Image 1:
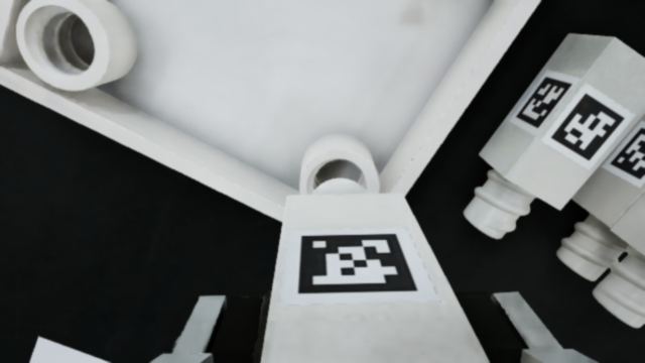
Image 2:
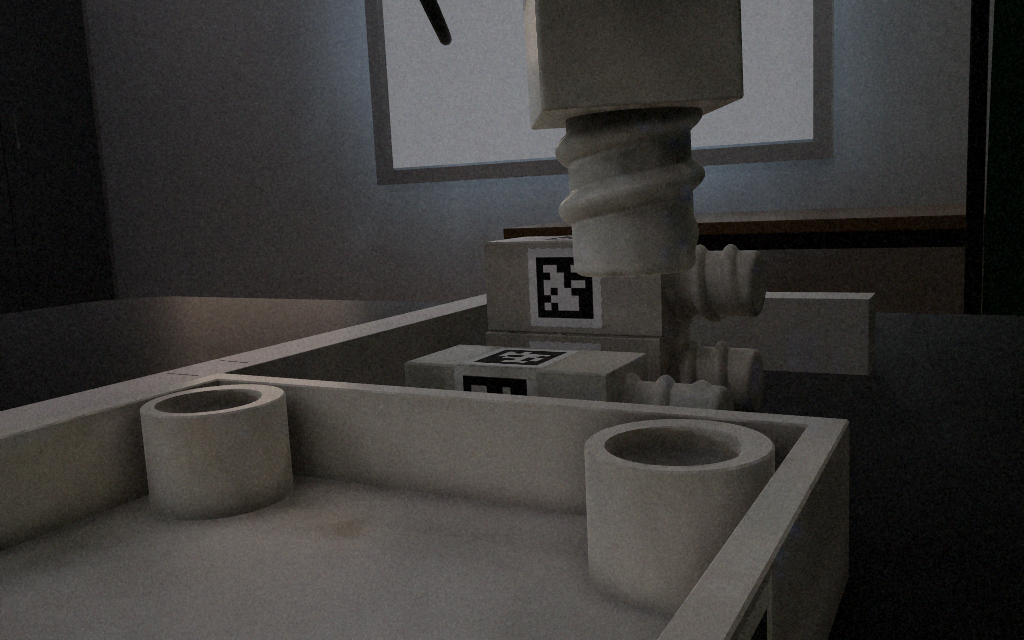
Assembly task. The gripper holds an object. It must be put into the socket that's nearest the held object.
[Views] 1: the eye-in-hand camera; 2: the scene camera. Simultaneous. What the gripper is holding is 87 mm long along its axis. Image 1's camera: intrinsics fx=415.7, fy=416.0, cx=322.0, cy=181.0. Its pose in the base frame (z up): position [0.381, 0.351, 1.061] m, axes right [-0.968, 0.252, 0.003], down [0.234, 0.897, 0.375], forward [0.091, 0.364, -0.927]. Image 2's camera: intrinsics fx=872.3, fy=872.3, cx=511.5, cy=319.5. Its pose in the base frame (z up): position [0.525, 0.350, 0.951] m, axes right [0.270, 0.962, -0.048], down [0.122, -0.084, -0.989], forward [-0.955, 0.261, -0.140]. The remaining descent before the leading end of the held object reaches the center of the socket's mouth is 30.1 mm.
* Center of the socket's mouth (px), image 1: x=337, y=186
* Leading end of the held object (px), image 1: x=339, y=205
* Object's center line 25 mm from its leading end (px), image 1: x=344, y=243
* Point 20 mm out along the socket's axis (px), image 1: x=339, y=208
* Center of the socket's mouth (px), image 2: x=673, y=444
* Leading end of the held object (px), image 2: x=634, y=272
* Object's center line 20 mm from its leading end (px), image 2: x=628, y=150
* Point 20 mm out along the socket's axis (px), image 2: x=670, y=329
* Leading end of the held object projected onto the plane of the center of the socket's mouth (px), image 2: x=639, y=446
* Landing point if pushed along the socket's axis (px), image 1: x=336, y=172
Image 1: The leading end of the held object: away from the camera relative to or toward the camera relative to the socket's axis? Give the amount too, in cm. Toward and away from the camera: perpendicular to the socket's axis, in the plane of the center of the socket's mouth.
0.6 cm toward
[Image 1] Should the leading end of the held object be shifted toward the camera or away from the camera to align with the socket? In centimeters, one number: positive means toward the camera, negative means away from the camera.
-0.6
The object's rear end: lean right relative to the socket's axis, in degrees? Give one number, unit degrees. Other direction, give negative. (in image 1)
1
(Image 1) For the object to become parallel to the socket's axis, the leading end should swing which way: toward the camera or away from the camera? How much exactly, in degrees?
1 degree toward
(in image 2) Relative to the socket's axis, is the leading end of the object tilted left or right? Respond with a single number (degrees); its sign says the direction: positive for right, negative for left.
1
